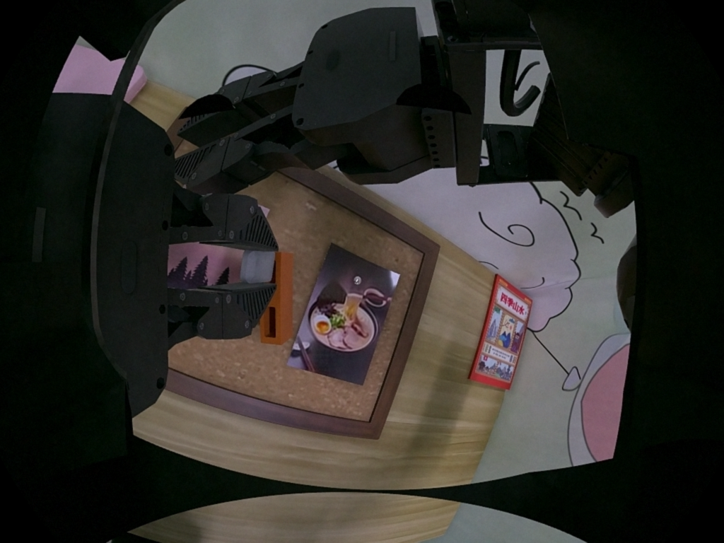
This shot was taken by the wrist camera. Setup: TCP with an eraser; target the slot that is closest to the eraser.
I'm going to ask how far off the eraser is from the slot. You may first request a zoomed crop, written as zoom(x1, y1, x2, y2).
zoom(220, 210, 320, 310)
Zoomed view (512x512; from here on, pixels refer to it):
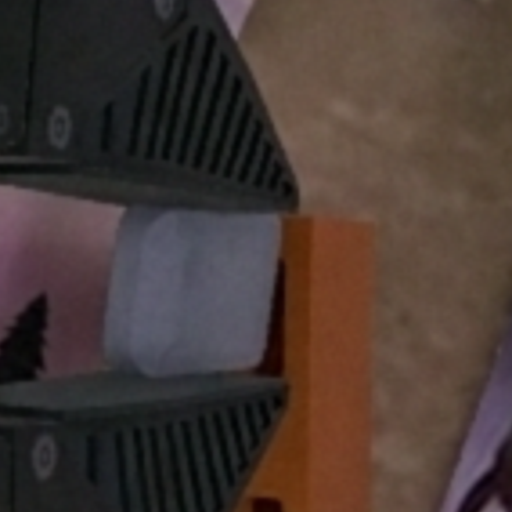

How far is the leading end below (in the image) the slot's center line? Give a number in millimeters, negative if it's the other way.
-8.8

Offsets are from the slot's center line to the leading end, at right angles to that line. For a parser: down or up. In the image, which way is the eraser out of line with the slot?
up

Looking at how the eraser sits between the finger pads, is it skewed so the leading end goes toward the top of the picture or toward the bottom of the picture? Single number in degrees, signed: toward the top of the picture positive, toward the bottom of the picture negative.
2

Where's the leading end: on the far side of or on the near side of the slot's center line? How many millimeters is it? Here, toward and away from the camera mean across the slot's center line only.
0.0 mm

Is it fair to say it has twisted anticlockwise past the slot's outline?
No

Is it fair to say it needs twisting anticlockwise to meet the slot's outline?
Yes

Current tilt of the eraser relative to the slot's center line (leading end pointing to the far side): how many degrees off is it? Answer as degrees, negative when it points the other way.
1

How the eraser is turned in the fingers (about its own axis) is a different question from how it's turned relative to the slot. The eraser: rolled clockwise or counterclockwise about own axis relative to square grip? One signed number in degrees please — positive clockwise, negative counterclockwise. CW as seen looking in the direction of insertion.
7

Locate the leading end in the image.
(249, 286)

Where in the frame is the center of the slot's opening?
(253, 340)

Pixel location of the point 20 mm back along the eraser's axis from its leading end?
(200, 288)

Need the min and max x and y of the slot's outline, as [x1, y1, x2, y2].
[223, 256, 285, 423]

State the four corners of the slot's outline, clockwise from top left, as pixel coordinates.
(225, 256), (285, 258), (282, 423), (223, 420)

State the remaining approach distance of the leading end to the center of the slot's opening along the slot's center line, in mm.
0.2 mm

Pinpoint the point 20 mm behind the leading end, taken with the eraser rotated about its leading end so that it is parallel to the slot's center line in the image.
(199, 287)
